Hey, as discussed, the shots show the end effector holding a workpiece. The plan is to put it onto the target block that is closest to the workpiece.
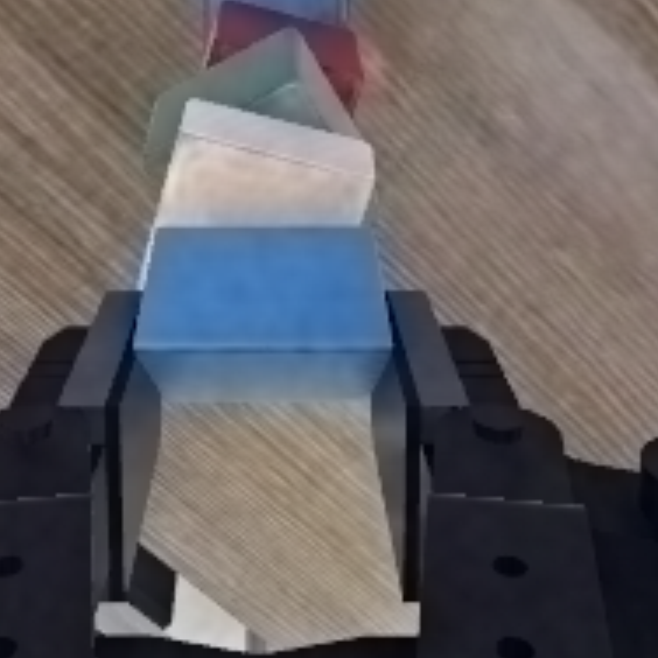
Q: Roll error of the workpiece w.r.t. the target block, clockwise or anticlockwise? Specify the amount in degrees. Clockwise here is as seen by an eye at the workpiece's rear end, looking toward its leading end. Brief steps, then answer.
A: Across its leading end, its midline runs from (160, 311) to (371, 311)
Matched to the target block, that would run from (163, 287) to (367, 335)
So it's rolled about 16° anticlockwise
Answer: anticlockwise, 16°
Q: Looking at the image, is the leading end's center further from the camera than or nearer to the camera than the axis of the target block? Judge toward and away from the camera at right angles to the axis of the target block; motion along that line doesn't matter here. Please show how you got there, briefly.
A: Leading end at (266, 311), target block at (254, 238)
Gap along the axis ≈ 17.4 mm
Pushed straight on, it lands at (267, 251)
Its miss has a component of 12.4 px further from the camera
Scale that way ≈ 5.82 px/mm
Offset = 12.4 / 5.82 = 2.1 mm
Answer: further
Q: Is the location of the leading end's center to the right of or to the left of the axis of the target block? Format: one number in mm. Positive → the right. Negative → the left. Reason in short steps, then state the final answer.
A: Leading end at (266, 311), target block at (254, 238)
Gap along the axis ≈ 17.4 mm
Pushed straight on, it lands at (267, 251)
Its miss has a component of 13.3 px to the right
Scale that way ≈ 6.5 px/mm
Offset = 13.3 / 6.5 = 2.0 mm
Answer: +2.0
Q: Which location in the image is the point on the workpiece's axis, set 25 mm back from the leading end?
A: (264, 425)
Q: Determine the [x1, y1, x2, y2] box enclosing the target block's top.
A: [135, 129, 377, 341]
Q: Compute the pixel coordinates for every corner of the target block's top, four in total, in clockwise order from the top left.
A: (179, 129), (377, 179), (324, 341), (135, 295)
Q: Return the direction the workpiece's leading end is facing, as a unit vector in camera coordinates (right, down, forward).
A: [0.01, -0.34, 0.94]
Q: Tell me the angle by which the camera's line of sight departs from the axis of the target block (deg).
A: 28°
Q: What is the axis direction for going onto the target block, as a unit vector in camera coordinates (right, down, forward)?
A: [0.01, -0.32, 0.95]
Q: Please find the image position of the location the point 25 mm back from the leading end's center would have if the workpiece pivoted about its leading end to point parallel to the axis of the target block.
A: (264, 422)
